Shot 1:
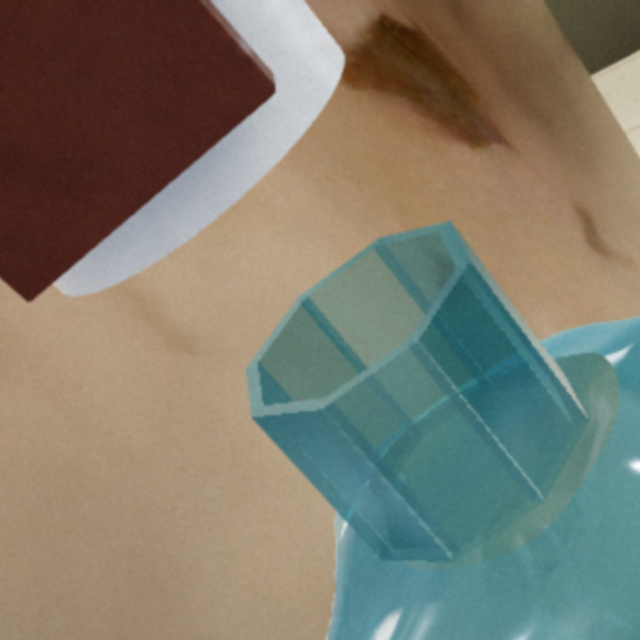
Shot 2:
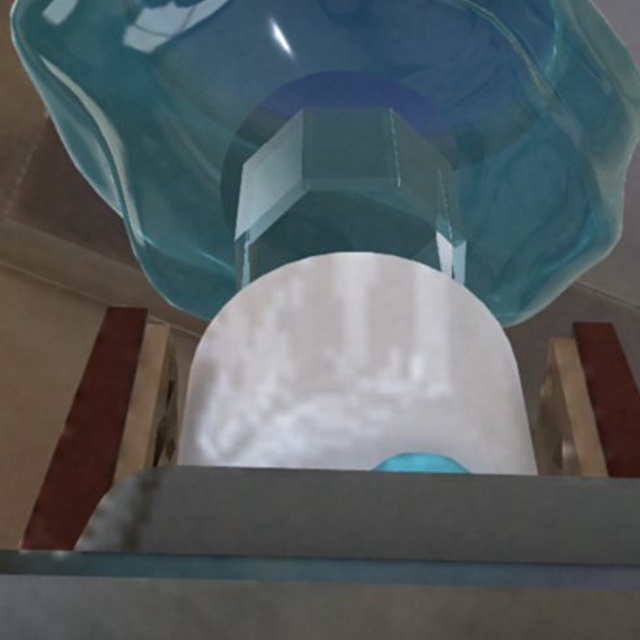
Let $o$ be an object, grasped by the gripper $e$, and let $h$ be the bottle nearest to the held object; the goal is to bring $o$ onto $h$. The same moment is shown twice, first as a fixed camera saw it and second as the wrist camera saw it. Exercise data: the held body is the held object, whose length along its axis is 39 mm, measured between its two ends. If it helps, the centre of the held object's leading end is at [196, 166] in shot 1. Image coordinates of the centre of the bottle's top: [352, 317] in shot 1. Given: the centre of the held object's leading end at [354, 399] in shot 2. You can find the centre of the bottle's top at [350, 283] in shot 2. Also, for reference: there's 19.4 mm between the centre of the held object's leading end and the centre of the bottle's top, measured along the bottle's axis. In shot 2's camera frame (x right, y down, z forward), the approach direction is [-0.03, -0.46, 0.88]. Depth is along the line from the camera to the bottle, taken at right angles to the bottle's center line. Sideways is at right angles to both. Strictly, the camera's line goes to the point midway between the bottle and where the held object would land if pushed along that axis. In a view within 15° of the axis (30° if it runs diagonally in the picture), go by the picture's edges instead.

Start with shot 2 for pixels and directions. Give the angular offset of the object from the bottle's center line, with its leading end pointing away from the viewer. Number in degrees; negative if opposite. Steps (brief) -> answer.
Leading end at [354, 399]
10 mm back along its center line: [355, 461]
If it were straight, that would be at [356, 460]
The difference has a component of 0.7 px away from the viewer
At about 9.49 px/mm, that's 0.7 / 9.49 = 0.1 mm
Its rear end leans asin(0.1 / 10) = 1° that way, so its leading end points toward the viewer
Answer: -1
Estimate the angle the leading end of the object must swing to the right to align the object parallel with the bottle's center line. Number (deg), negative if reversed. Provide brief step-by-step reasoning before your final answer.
Leading end at [354, 399]
10 mm back along its center line: [355, 461]
If it were straight, that would be at [356, 460]
The difference has a component of 1.0 px to the left
At about 11.42 px/mm, that's 1.0 / 11.42 = 0.1 mm
Its rear end leans asin(0.1 / 10) = 1° that way, so its leading end points to the right
Answer: -1
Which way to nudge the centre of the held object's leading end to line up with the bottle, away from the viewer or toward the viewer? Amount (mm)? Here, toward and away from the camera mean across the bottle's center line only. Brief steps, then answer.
Shot 2: leading end at [354, 399], bottle at [350, 283]
Shot 1: leading end at [196, 166], bottle at [352, 317]
Let g be the gap along the axis, d the offset away from shot 2's camera, and s the offset to the right in shot 2
s ≈ -0.1 mm
In shot 2 it looks 10.9 mm out along the axis: 0.46 g + 0.89 d = 10.9
In shot 1 it looks 18.0 mm out along the axis: 0.92 g + 0.05 d - 0.39 s = 18.0
Solving: g = 19.4 mm, d = 2.2 mm
Answer: toward, 2.2 mm
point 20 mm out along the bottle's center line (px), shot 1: [212, 146]
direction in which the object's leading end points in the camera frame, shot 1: [0.58, 0.66, 0.47]
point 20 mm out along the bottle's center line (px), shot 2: [354, 383]
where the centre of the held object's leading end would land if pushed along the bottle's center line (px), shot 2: [350, 301]
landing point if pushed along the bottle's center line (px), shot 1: [333, 331]
